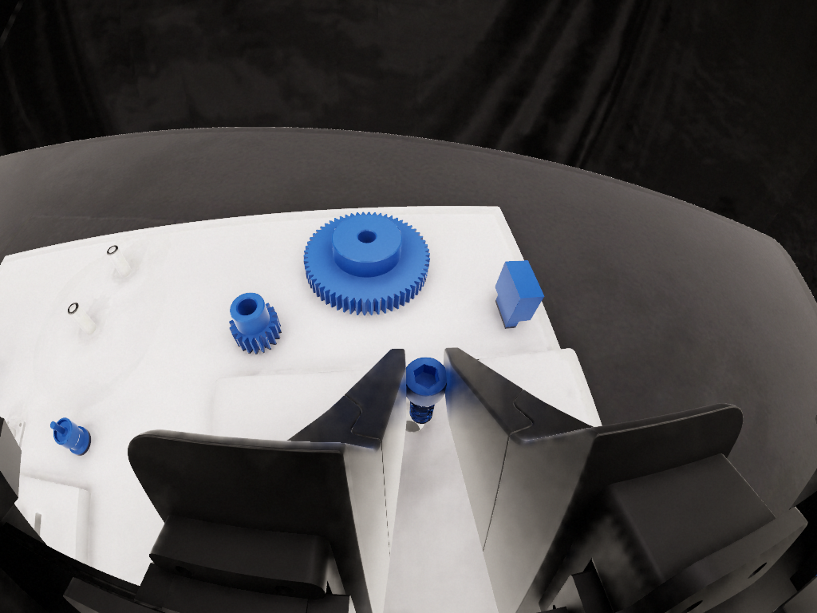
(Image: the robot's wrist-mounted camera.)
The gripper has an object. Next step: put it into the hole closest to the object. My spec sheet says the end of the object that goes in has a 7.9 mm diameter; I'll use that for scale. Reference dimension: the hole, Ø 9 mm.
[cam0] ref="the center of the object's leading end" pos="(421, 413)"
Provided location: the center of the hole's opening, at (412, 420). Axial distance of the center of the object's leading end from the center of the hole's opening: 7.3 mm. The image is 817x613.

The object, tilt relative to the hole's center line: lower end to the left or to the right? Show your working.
Lower end at (421, 413)
20 mm back along its center line: (424, 387)
If it were straight, that would be at (428, 389)
The difference has a component of 4.8 px to the left
At about 3.4 px/mm, that's 4.8 / 3.4 = 1.4 mm
Its tail end leans asin(1.4 / 20) = 4° that way, so its lower end points to the right
Answer: Right

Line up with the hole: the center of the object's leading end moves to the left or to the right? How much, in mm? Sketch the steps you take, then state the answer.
Lower end at (421, 413), hole at (412, 420)
Gap along the axis ≈ 7.3 mm
Pushed straight in, it lands at (418, 420)
Its miss has a component of 6.4 px to the right
Scale that way ≈ 2.79 px/mm
Offset = 6.4 / 2.79 = 2.3 mm
Answer: 2.3 mm left
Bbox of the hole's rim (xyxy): [399, 408, 424, 431]
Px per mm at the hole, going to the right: 2.8
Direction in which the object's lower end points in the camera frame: [-0.02, 0.62, 0.78]
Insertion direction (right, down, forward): [-0.09, 0.59, 0.80]
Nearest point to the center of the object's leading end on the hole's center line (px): (414, 413)
